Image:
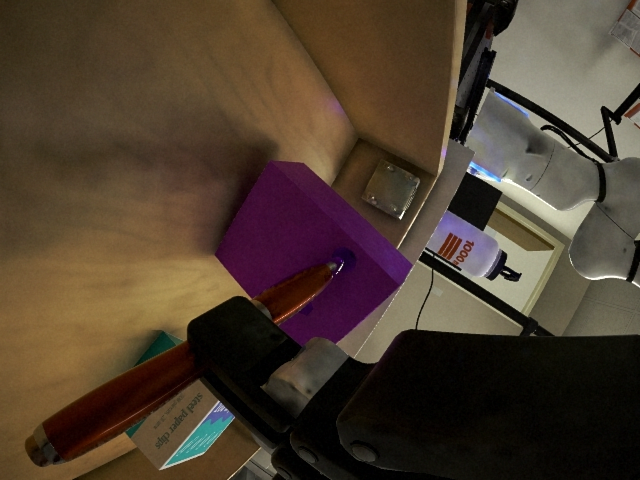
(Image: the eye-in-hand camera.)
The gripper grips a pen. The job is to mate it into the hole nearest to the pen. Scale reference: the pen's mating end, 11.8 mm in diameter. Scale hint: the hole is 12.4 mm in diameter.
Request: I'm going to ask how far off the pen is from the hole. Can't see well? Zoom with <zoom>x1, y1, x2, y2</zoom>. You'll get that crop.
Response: <zoom>260, 210, 360, 310</zoom>
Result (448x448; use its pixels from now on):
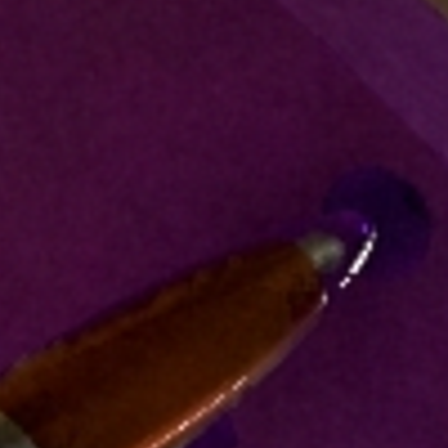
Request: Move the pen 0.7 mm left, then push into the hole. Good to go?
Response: Not yet. That move goes the wrong way. Tilt the pen's tail end 7 deg right and 7 deg up in the image, pivoting on its leading end. Shift the pen 0.7 mm right. Then push it straight in.
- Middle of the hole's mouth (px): (374, 224)
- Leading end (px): (361, 229)
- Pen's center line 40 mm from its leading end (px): (110, 395)
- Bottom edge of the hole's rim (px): (373, 281)
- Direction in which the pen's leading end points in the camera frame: [0.55, -0.28, 0.78]
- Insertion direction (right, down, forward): [0.45, -0.18, 0.88]
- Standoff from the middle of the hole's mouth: 2.1 mm
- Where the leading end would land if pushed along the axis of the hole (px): (368, 224)
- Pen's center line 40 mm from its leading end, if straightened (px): (160, 355)
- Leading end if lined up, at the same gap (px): (367, 229)
